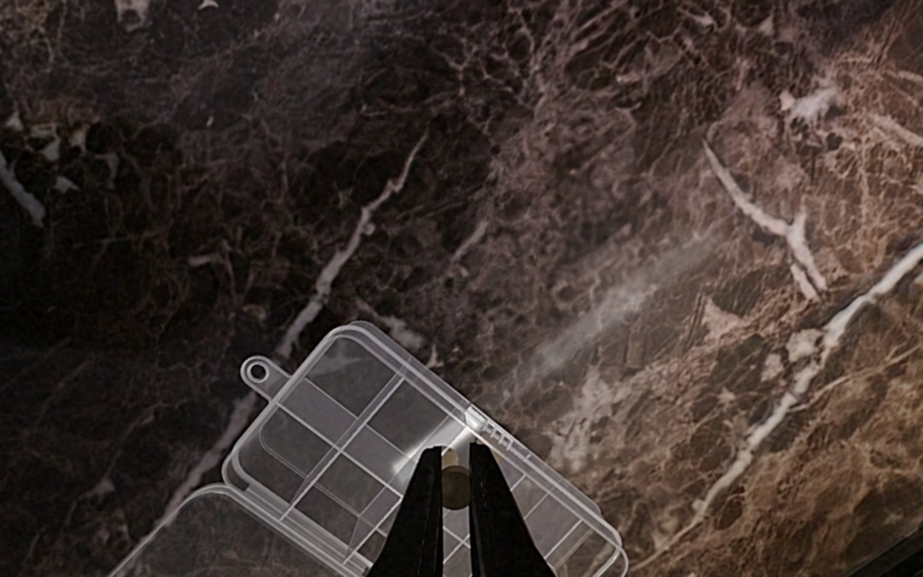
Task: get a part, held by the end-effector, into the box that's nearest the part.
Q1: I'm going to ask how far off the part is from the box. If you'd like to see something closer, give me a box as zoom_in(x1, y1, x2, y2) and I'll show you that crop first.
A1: zoom_in(340, 307, 610, 577)
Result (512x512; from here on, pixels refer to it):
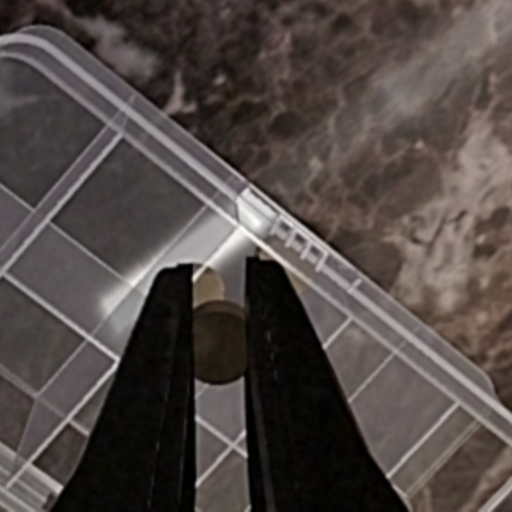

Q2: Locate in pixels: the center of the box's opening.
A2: [236, 338]

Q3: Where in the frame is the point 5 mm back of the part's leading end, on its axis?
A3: [218, 352]

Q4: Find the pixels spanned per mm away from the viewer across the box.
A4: 5.5

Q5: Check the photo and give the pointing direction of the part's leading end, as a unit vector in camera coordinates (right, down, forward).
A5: [-0.03, -0.11, 0.99]

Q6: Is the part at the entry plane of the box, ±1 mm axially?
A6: no

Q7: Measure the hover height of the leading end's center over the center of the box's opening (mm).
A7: 5.7

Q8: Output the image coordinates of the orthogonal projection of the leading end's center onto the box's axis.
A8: [237, 364]

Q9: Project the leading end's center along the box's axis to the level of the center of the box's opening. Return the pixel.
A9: [217, 305]

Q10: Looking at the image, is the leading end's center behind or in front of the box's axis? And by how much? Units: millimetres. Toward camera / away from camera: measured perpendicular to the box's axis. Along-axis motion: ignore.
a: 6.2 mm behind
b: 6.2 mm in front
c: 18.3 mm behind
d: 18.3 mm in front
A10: b

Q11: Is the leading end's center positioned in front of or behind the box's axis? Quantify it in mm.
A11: 6.2 mm in front

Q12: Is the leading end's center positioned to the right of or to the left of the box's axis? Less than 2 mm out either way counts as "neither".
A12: left

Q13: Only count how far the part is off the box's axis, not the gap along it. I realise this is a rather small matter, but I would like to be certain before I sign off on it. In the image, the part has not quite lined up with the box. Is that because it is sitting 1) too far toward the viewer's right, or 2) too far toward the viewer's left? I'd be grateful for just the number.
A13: 2

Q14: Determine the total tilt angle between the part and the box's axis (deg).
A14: 0.7
